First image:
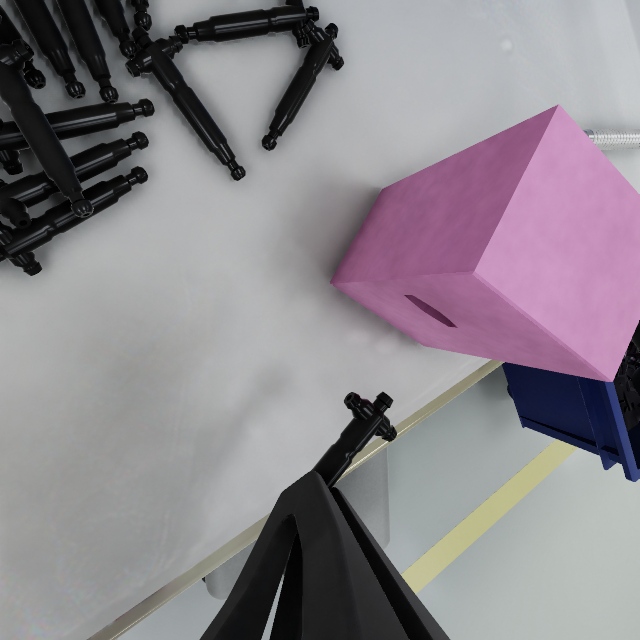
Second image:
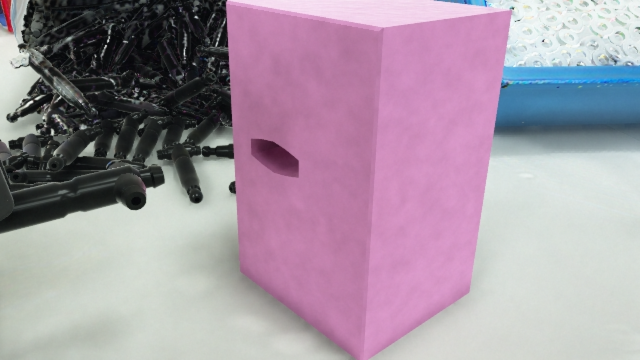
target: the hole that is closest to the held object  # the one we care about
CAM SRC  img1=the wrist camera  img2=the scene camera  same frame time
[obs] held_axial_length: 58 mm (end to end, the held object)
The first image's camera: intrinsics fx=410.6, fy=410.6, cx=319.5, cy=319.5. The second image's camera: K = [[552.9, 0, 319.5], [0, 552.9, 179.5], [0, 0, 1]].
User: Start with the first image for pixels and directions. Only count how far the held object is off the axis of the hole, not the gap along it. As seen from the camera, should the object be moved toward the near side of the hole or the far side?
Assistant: far
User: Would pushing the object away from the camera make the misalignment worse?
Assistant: No
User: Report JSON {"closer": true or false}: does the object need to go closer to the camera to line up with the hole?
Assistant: {"closer": false}
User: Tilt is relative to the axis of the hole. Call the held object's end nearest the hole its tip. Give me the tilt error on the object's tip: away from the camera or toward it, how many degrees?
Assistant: Away from the camera, 3°
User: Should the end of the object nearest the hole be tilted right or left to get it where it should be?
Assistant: left
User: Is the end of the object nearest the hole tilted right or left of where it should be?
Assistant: right
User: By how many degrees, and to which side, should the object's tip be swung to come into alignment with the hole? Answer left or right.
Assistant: 11 degrees, left
